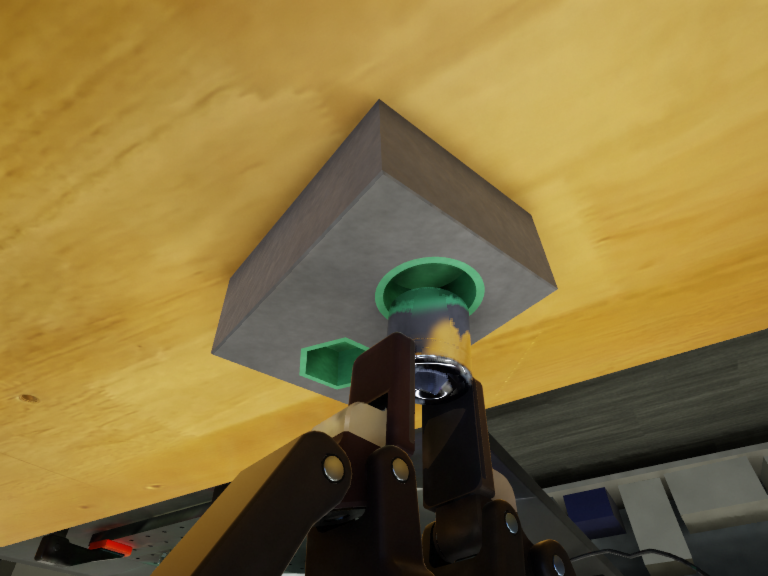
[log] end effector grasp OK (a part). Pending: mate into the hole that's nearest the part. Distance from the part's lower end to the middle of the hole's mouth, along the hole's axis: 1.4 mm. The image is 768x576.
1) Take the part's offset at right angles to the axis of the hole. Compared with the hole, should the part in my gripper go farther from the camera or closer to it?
It should go closer to the camera.
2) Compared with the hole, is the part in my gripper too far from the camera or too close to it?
It's too far from the camera.
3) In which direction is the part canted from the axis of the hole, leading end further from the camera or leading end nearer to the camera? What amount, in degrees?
1 degree further
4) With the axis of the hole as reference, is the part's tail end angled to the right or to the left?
Left
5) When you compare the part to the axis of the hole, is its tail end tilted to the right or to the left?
Left
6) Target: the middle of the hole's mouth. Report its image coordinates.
(429, 296)
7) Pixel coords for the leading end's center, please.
(428, 313)
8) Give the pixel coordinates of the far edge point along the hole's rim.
(432, 324)
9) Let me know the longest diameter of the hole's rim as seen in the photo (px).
94
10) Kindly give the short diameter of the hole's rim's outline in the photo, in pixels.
62
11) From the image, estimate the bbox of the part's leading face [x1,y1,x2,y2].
[389, 286, 468, 337]
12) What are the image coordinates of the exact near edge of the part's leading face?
(425, 286)
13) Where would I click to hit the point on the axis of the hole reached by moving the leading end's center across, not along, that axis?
(429, 299)
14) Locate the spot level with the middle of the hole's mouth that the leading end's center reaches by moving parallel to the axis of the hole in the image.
(428, 310)
